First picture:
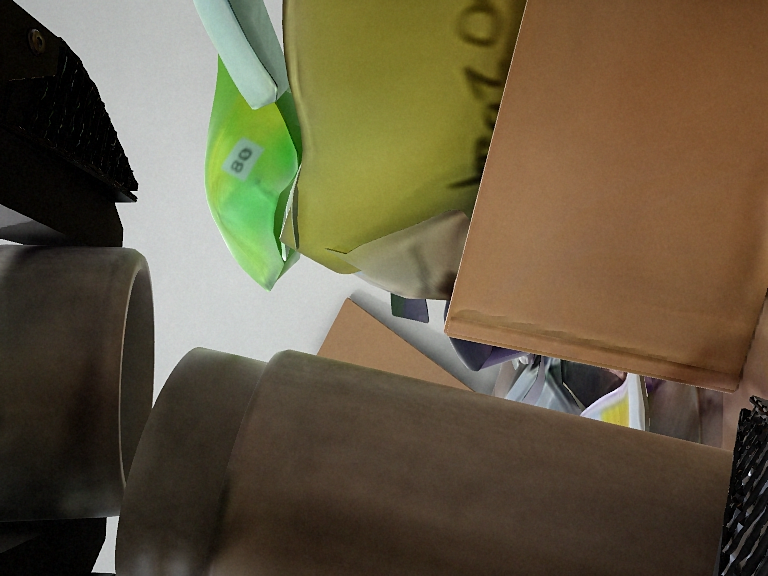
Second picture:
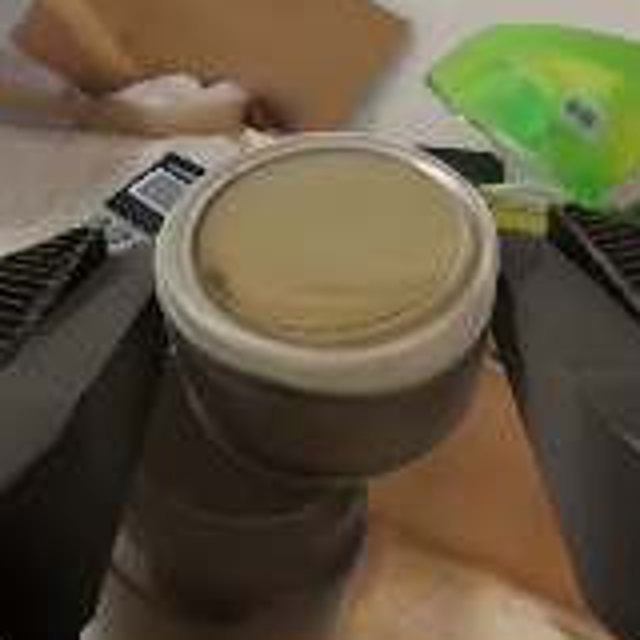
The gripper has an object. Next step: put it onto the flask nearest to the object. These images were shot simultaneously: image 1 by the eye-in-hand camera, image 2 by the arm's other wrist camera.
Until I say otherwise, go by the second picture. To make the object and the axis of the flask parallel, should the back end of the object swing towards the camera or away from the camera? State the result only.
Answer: Away
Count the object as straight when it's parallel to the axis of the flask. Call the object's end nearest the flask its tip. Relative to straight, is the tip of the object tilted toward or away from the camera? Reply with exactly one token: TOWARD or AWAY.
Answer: AWAY
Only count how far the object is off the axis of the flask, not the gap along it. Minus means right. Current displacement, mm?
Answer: -15.6 mm
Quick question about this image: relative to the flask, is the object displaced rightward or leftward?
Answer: It's displaced rightward.
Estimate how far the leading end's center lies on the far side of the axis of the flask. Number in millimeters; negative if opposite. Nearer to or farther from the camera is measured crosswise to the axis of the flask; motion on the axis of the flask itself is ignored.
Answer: 10.2
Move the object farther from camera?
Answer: No
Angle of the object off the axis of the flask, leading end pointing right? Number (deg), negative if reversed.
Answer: 11
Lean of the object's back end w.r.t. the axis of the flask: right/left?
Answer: Left
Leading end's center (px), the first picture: (139, 378)
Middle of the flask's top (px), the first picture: (169, 466)
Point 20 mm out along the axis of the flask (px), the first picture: (83, 446)
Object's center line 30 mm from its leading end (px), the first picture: (2, 378)
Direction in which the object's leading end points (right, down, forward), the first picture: [0.98, 0.02, 0.19]
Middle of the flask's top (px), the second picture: (243, 420)
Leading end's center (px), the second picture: (332, 348)
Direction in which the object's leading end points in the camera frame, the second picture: [0.07, 0.79, 0.62]
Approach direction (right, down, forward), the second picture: [-0.15, 0.89, 0.44]
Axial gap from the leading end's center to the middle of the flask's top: 14.7 mm
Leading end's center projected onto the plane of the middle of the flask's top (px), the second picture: (321, 400)
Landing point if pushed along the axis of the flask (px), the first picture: (199, 392)
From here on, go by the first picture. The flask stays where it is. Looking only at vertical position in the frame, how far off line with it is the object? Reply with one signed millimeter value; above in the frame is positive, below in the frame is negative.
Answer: +17.5 mm
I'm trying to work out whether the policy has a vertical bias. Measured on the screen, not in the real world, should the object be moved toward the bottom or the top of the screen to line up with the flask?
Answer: Bottom
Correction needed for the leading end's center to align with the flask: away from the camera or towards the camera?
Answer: Towards
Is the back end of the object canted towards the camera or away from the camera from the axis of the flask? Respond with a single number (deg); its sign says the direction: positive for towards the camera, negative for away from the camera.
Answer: 11
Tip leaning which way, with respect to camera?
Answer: Away from the camera.
